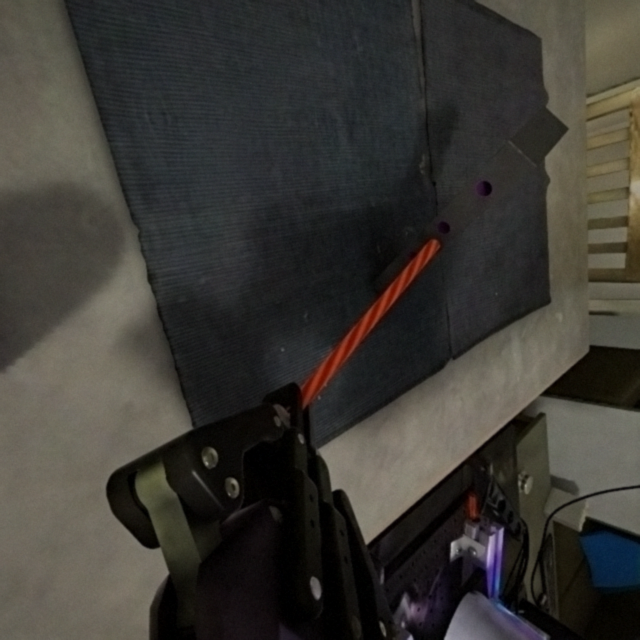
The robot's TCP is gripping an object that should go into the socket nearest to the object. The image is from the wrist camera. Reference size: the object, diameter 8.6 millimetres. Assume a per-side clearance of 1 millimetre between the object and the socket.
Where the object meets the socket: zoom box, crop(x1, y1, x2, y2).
crop(400, 170, 500, 270)
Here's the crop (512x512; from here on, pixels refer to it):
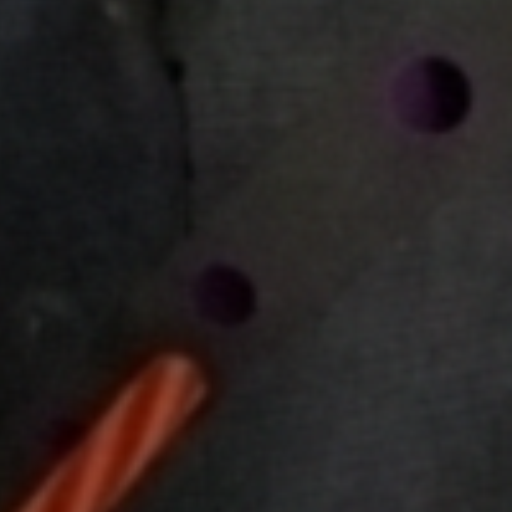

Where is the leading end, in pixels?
(176, 379)

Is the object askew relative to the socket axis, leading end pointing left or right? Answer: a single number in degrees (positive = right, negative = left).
-1.7

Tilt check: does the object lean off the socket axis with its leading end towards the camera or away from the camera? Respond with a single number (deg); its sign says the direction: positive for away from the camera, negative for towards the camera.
2.6

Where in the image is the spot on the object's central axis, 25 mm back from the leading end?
(95, 474)

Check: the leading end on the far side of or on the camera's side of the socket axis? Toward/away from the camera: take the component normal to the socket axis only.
far side

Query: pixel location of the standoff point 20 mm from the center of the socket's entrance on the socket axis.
(154, 366)

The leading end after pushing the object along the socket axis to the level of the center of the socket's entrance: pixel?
(228, 324)

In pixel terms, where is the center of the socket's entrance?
(222, 294)

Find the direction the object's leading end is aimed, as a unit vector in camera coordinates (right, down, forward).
[0.61, -0.63, 0.48]

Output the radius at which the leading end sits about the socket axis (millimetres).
5.0 mm
